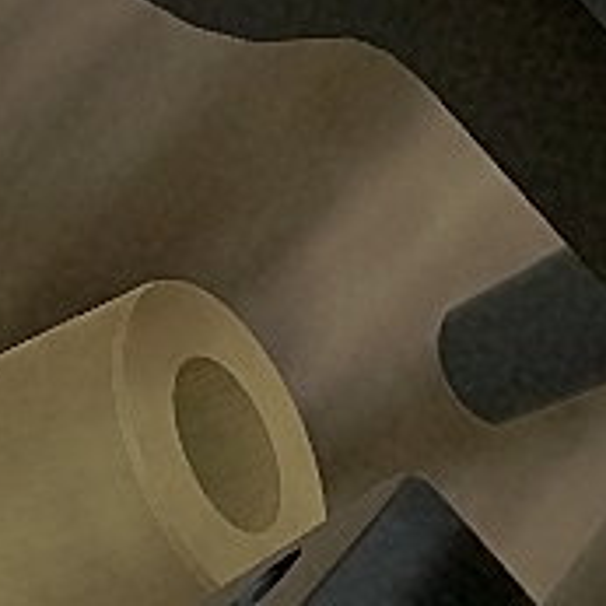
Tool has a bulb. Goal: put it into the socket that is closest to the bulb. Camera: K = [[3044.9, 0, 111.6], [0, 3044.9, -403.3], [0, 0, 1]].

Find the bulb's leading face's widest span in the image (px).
133 px
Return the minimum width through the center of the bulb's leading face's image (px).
57 px
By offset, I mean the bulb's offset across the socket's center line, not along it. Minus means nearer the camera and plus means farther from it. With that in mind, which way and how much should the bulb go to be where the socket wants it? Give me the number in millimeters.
-5 mm
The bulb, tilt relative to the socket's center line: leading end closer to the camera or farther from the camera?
Farther
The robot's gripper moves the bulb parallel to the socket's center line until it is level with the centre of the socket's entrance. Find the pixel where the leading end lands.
(281, 453)
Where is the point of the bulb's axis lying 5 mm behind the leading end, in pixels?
(543, 335)
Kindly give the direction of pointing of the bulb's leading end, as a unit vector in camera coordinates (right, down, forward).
[-0.76, 0.49, 0.43]
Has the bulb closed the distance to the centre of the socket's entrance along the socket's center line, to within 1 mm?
No
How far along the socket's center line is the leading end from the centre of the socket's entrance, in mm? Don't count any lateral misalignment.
12 mm
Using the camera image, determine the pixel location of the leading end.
(464, 373)
